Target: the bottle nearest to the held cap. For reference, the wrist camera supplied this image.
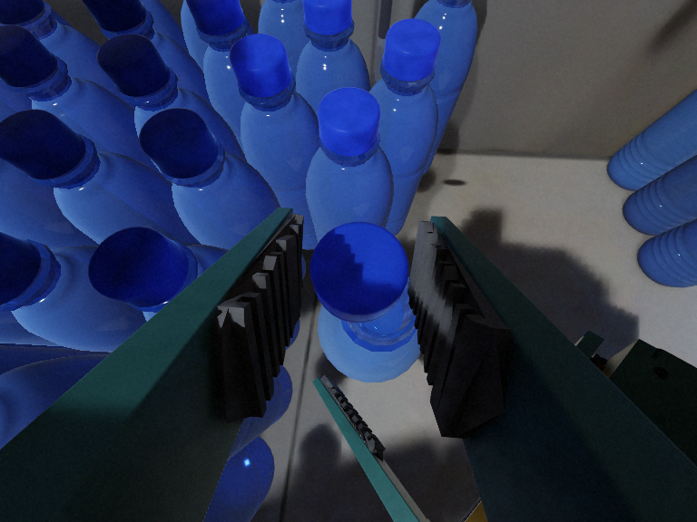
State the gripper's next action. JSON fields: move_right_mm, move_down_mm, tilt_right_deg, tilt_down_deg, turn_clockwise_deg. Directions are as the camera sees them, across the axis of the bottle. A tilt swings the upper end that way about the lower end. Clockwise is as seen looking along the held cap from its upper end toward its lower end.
{"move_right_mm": 8.6, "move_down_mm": 6.8, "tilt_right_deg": 0, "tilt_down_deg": 1, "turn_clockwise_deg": 0}
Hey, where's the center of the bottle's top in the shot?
(384, 300)
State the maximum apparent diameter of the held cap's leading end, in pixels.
90 px
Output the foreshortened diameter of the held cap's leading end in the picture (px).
85 px
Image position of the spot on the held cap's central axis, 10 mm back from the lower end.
(359, 267)
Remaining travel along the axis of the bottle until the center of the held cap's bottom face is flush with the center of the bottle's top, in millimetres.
Can't tell exactly when looking along the axis: about 0 to 7 mm. A side view would settle it.
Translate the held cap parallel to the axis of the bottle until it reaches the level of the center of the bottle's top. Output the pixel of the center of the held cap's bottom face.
(358, 281)
